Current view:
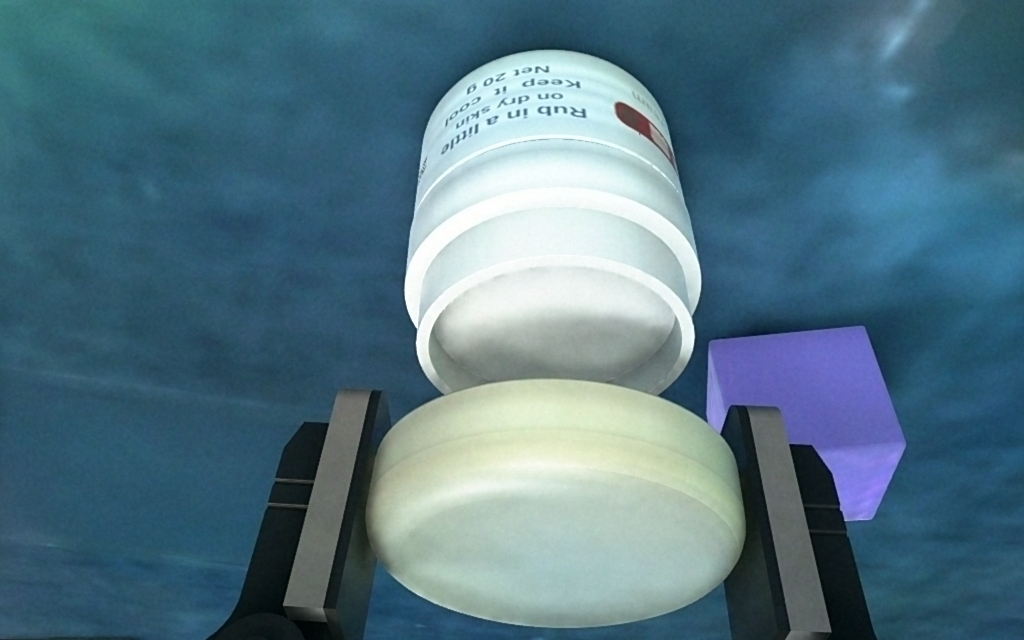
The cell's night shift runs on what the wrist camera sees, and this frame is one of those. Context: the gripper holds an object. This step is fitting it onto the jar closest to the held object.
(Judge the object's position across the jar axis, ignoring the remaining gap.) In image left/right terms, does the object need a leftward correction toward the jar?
No
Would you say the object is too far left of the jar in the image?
Yes
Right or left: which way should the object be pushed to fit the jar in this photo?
It should be pushed to the right.
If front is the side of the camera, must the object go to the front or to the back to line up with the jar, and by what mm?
To the front, 9 mm.
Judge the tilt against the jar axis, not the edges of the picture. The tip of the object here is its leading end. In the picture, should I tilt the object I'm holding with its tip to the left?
Yes
